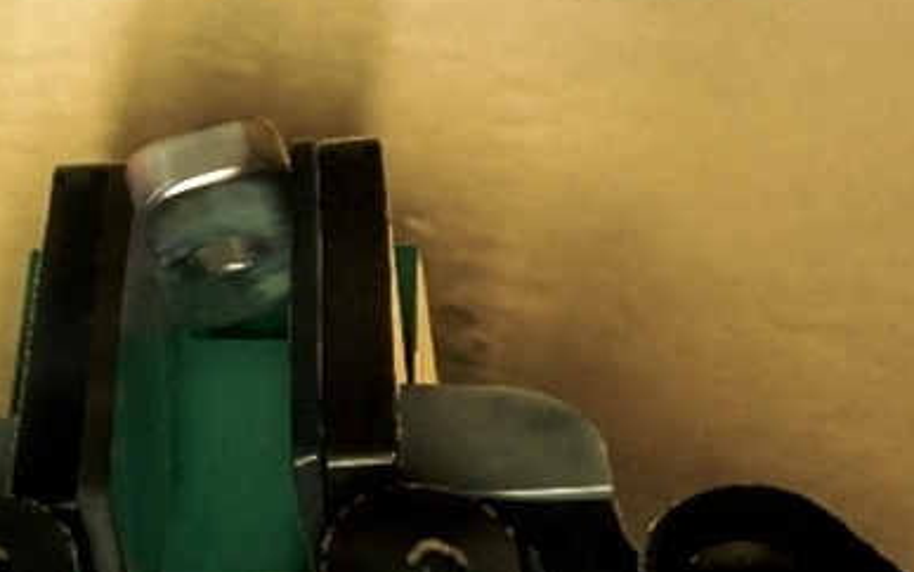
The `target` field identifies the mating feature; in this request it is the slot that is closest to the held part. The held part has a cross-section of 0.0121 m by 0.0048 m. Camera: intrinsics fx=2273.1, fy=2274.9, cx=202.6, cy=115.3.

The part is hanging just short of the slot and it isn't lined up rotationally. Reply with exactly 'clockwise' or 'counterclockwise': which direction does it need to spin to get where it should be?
clockwise
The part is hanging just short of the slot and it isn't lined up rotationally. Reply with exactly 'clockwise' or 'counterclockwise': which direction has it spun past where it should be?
counterclockwise
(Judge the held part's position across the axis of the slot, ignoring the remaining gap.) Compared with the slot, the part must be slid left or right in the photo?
Right
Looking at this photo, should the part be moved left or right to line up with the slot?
It should be moved right.
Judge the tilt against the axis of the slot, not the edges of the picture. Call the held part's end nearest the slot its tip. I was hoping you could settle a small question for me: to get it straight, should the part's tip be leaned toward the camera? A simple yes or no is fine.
Yes
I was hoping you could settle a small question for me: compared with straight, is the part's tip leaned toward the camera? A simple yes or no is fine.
No
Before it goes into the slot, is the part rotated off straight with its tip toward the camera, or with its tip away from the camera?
It's rotated with its tip away from the camera.
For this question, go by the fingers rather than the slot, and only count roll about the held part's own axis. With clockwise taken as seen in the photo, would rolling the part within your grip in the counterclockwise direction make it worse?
Yes
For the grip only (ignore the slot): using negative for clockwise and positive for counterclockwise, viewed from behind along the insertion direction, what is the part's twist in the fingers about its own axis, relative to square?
11.7°
